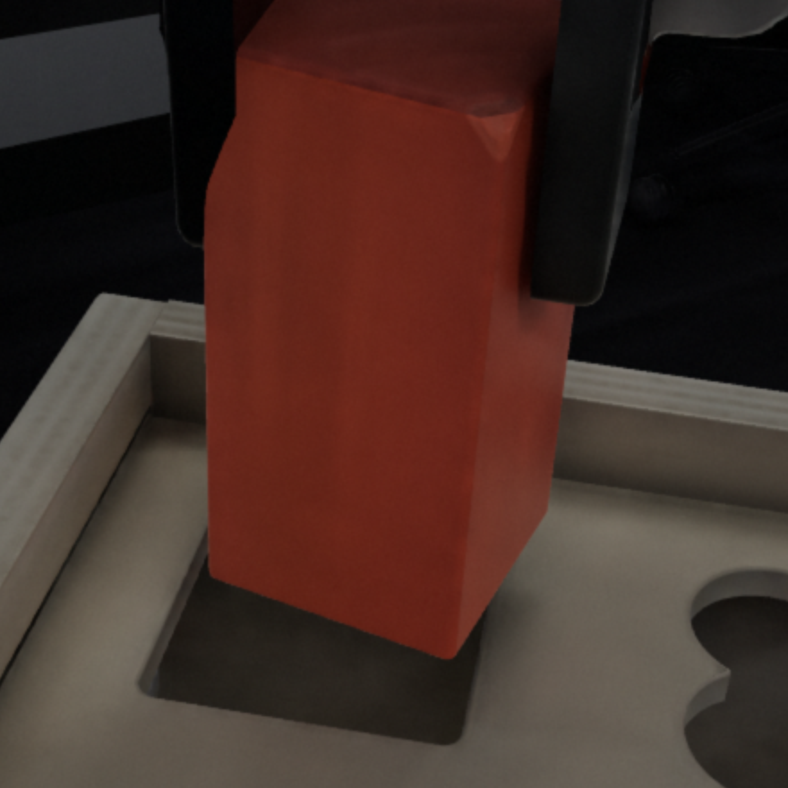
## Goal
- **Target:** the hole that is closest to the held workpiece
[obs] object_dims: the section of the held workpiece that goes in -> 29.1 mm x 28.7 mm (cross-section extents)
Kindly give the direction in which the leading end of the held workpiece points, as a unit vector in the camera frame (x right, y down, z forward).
[-0.07, 0.81, 0.58]

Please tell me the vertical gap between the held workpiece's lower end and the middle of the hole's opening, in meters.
0.009

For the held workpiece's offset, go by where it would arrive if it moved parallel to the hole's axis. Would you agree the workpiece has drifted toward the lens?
No

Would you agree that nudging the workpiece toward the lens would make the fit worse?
No

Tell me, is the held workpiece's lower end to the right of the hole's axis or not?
Yes

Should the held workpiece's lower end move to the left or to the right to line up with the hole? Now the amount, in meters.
0.006 m left

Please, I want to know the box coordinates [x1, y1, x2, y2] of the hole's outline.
[132, 497, 501, 748]

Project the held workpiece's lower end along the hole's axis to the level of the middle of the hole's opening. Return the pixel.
(379, 605)

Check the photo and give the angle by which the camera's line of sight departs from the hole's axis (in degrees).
49

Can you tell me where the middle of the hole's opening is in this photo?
(330, 612)

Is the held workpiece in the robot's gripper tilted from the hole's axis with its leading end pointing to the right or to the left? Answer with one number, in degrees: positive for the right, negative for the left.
+1

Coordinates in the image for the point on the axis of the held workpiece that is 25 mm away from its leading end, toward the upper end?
(395, 354)

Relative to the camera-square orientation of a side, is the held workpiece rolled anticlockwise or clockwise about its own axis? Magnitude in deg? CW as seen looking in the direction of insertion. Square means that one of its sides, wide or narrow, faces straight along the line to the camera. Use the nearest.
23 degrees clockwise

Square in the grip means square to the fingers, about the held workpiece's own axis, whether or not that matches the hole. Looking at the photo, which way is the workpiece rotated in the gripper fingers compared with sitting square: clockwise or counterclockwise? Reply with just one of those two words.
clockwise

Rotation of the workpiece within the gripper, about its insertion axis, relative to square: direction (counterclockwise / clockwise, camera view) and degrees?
clockwise, 13°

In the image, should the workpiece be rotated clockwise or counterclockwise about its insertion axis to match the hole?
counterclockwise

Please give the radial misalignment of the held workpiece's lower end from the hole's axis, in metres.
0.006
